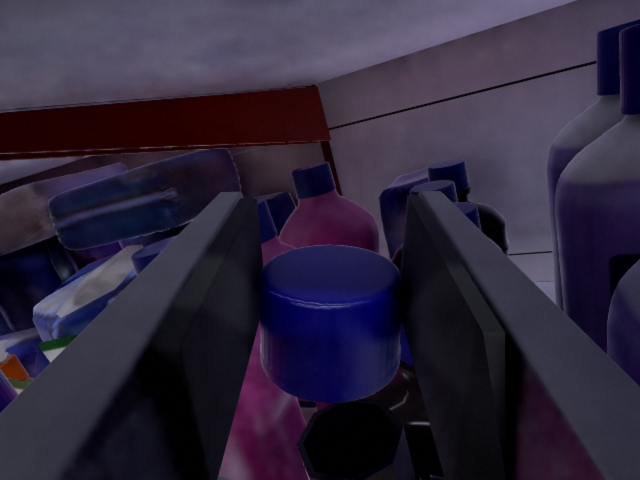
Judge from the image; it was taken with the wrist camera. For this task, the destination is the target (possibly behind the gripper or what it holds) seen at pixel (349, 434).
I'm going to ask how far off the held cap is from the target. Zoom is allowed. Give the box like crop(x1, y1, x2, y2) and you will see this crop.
crop(190, 160, 510, 480)
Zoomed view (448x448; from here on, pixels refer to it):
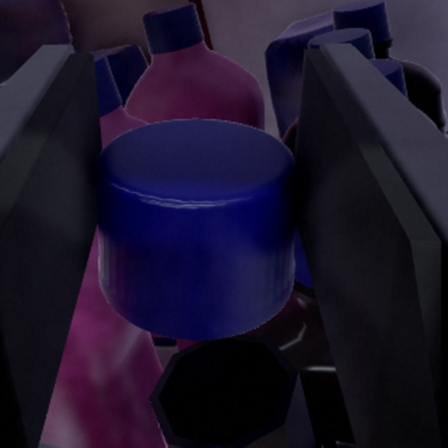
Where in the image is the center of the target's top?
[222, 384]
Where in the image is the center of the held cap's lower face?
[195, 268]
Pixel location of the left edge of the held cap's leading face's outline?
[99, 279]
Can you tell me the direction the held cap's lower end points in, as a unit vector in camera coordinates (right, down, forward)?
[0.01, 0.93, 0.36]
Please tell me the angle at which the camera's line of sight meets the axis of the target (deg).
45°
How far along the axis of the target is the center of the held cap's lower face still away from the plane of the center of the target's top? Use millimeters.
18 mm
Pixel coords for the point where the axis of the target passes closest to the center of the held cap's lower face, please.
[193, 285]
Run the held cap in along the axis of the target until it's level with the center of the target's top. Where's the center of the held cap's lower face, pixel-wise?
[224, 364]
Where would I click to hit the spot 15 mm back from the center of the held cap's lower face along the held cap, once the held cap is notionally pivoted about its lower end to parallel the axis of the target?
[169, 179]
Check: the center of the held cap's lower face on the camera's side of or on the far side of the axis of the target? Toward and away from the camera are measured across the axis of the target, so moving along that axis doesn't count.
far side
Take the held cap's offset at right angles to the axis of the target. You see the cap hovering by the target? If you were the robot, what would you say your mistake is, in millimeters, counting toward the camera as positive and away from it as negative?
-4 mm
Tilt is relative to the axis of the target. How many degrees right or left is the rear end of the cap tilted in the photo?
13° right.
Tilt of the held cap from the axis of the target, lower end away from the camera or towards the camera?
away
